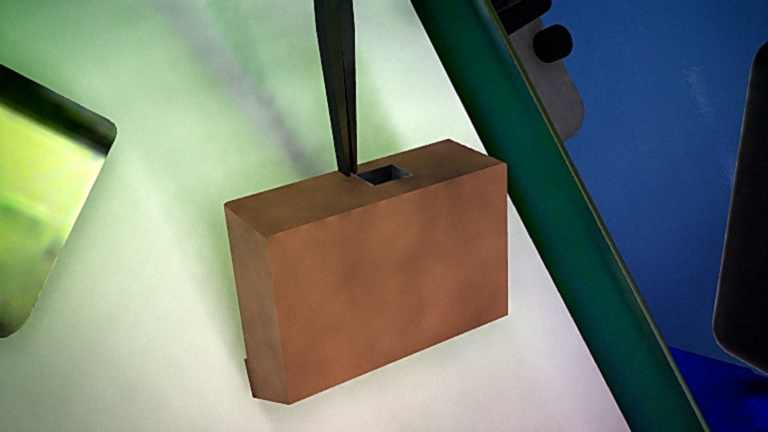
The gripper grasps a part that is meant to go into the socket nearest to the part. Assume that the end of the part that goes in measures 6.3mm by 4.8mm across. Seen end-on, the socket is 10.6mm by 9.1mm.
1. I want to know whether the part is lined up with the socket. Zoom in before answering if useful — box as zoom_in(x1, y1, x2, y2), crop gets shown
zoom_in(290, 30, 480, 220)
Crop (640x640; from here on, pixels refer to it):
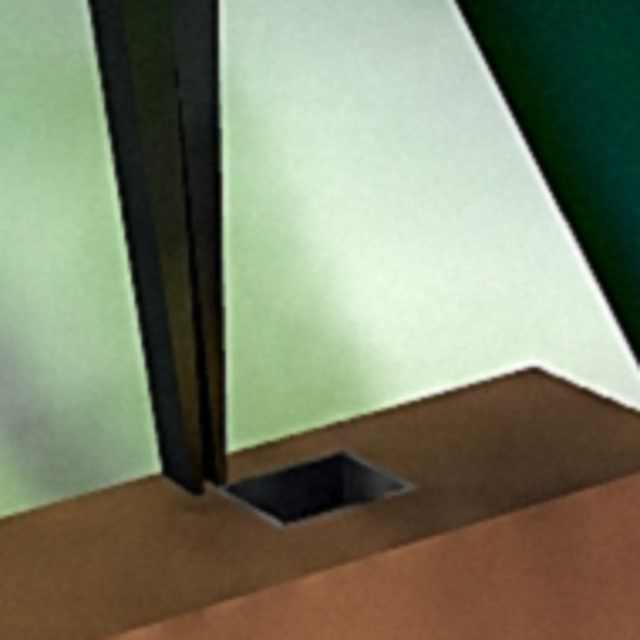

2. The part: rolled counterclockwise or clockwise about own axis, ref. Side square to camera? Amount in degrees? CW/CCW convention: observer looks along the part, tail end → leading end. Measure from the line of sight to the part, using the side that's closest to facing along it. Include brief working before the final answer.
Across its leading end, its midline runs from (177, 485) to (212, 474)
Square to the camera, that would run from (174, 481) to (214, 478)
So it's rolled about 29° counterclockwise
Answer: 29° counterclockwise

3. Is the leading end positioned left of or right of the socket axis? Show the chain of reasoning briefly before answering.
Leading end at (194, 480), socket at (313, 488)
Gap along the axis ≈ 1.7 mm
Pushed straight in, it lands at (196, 501)
Its miss has a component of 117.9 px left
Scale that way ≈ 13.51 px/mm
Offset = 117.9 / 13.51 = 8.7 mm
Answer: Left

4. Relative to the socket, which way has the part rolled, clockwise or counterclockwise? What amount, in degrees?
1° counterclockwise

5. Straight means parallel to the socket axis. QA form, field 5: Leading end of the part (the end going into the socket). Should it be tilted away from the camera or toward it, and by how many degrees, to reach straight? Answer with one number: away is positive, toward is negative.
-4°

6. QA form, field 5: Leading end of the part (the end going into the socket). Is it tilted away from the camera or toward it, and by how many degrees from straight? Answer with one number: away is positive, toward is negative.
4°

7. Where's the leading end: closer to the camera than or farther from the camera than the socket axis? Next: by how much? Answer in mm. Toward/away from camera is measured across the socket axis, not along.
0.8 mm closer
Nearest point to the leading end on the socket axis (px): (312, 466)
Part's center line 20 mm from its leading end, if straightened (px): (171, 218)
